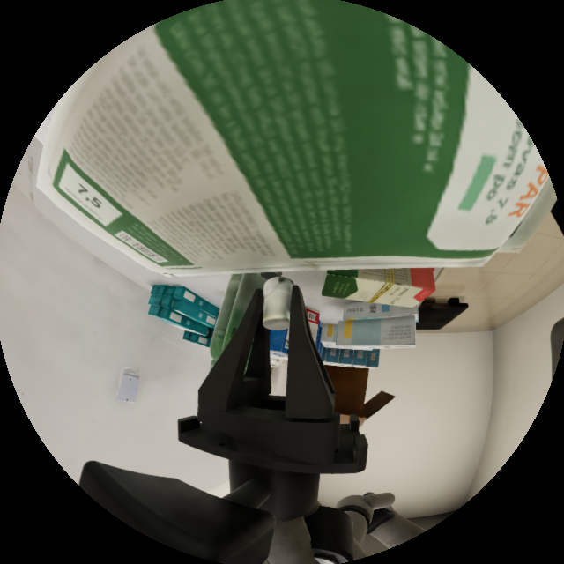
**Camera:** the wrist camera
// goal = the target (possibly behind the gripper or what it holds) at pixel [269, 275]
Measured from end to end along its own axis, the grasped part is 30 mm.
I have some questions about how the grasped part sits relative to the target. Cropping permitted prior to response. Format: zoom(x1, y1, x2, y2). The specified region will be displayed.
zoom(220, 250, 320, 350)
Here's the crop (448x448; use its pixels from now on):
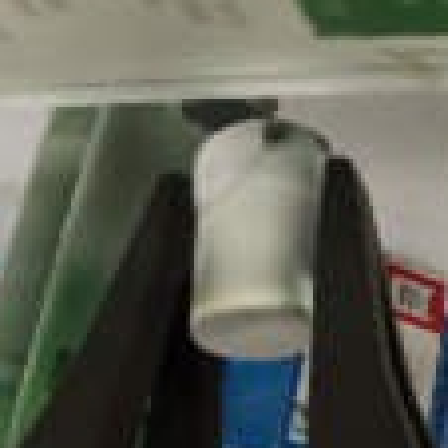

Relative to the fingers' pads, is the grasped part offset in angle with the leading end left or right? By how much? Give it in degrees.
Left, 2 deg

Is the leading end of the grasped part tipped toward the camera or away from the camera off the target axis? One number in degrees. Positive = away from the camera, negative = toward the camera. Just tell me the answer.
13

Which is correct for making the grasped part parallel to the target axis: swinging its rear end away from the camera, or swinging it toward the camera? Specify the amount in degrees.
Away, 13 deg

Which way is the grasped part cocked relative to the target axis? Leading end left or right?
Left

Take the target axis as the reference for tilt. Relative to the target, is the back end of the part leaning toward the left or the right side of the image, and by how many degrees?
Toward the right side, 6 degrees

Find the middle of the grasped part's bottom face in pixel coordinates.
(265, 159)

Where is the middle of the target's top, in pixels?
(222, 115)

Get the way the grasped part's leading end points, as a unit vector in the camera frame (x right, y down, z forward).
[0.05, -0.80, 0.60]

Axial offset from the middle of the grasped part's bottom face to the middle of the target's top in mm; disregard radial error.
6.0 mm

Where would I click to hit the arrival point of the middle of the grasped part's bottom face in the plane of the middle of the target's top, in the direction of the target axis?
(272, 124)
